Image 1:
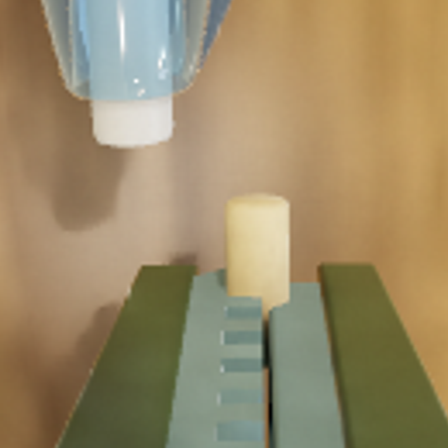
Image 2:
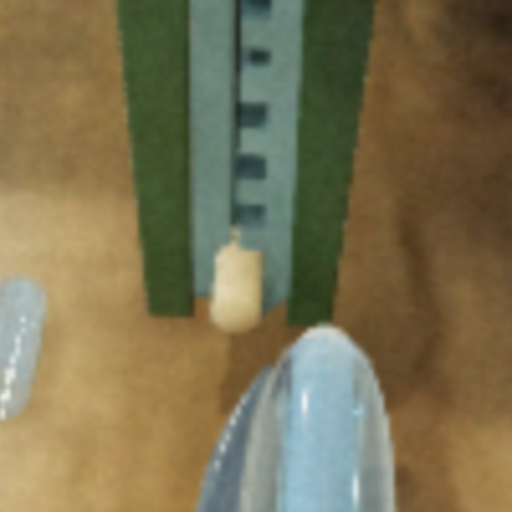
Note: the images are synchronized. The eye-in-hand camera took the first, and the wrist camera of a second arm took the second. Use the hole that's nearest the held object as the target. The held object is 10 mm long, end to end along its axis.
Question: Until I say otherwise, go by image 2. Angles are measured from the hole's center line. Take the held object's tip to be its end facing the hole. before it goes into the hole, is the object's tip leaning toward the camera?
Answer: no
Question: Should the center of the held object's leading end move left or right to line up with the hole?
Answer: right
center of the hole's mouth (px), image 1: [133, 135]
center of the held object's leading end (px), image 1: [256, 199]
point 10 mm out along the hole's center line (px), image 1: [144, 300]
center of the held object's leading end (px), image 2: [235, 316]
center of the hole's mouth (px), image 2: [324, 351]
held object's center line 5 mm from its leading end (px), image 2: [239, 269]
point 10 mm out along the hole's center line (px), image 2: [327, 272]
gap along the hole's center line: 4 mm
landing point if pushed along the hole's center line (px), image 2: [232, 349]
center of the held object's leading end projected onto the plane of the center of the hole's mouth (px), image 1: [255, 129]
